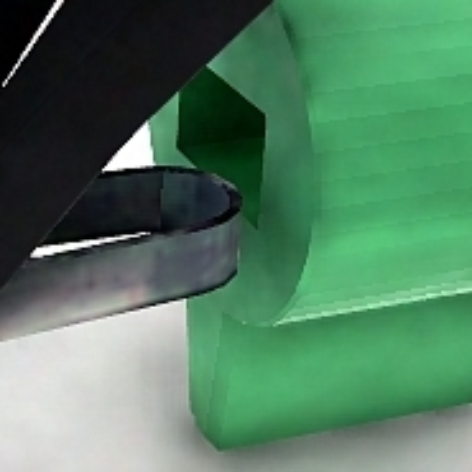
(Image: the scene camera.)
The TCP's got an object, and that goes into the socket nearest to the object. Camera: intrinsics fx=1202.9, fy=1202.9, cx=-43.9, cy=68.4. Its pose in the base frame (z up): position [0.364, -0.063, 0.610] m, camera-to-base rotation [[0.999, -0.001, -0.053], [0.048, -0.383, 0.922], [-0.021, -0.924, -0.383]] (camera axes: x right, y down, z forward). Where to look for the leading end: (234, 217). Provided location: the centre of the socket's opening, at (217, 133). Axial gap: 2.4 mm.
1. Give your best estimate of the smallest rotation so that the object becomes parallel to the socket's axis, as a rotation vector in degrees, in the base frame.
[0, 0, 0]

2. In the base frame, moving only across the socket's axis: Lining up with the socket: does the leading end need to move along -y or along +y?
+y

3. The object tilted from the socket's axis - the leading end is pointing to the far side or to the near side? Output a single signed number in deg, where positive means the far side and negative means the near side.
0.1

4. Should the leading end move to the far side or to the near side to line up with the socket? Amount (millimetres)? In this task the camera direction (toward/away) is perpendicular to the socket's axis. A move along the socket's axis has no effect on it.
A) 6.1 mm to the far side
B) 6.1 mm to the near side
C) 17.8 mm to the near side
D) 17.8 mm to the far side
A

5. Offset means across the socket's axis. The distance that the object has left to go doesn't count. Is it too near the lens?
Yes

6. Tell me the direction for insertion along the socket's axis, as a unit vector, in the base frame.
[0.96, 0.28, 0.00]

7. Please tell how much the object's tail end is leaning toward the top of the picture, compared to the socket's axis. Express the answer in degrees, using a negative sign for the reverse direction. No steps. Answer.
-0.3

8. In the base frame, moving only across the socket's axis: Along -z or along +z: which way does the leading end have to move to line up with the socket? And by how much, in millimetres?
+z, 5.4 mm

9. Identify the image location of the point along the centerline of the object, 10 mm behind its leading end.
(149, 230)

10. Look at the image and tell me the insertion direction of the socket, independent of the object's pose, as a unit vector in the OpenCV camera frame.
[0.97, -0.11, 0.21]

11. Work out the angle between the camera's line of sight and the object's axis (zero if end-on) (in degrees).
65.8°

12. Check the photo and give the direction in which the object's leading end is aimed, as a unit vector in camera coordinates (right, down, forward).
[0.97, -0.12, 0.21]

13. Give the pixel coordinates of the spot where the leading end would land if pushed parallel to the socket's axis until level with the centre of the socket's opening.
(254, 214)

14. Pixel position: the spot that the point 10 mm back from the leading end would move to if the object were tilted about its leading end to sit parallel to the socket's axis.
(149, 230)
